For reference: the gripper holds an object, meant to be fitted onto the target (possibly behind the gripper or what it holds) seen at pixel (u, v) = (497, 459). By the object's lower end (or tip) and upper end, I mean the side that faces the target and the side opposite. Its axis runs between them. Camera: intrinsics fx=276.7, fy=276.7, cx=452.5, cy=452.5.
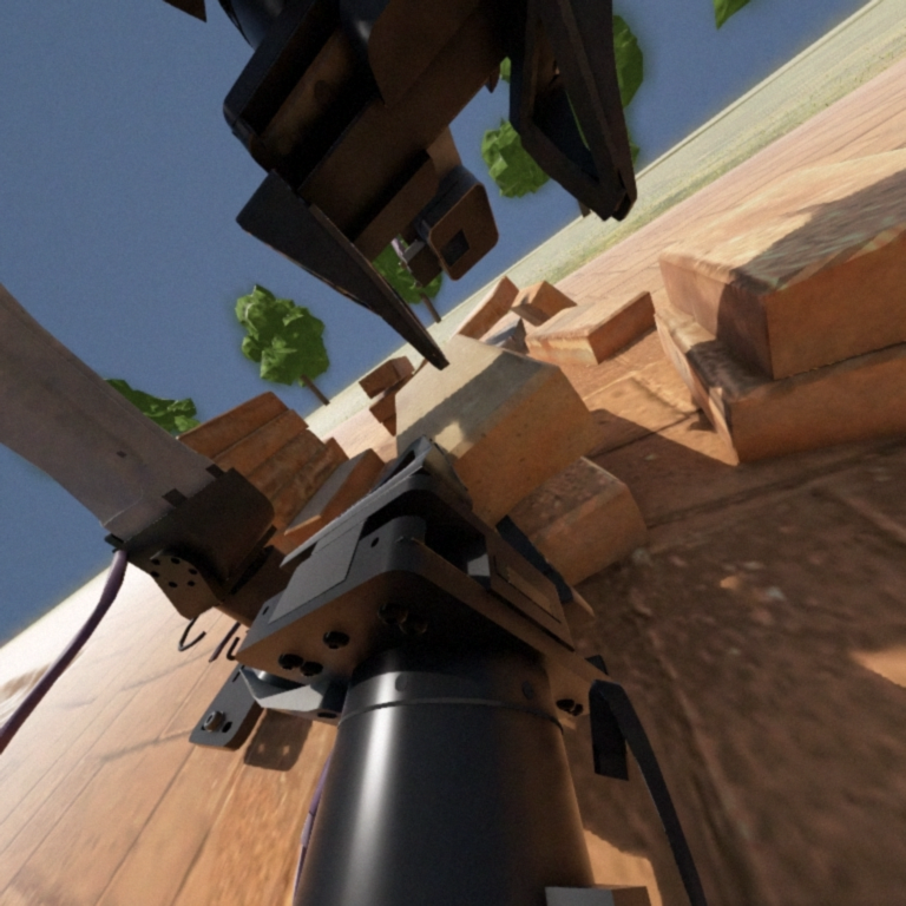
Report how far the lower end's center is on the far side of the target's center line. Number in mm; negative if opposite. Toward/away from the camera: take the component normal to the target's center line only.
0.6
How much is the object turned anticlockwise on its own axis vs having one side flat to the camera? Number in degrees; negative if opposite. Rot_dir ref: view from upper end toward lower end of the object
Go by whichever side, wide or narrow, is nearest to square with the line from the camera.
-3
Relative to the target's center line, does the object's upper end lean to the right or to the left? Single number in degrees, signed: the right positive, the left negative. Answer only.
-8
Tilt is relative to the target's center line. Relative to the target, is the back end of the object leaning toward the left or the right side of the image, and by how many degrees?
Toward the left side, 8 degrees
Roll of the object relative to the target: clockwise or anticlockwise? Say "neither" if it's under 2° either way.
neither
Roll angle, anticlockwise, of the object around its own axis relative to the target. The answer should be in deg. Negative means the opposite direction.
-1
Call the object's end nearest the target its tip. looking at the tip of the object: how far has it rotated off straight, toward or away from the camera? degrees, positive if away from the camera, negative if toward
+5°
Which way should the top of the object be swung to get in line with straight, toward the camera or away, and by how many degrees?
Away from the camera, 5°
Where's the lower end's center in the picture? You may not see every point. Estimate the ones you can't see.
(478, 429)
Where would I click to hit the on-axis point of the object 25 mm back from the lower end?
(459, 409)
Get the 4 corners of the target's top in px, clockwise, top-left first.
(442, 449), (506, 405), (621, 482), (479, 570)
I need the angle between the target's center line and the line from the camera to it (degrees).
61
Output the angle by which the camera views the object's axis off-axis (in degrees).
63
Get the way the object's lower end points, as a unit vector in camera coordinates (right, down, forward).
[0.65, 0.61, 0.45]
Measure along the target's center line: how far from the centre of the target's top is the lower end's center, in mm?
33.4 mm
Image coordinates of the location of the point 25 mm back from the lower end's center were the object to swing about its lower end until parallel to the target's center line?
(462, 405)
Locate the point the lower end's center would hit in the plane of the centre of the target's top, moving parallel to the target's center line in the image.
(497, 458)
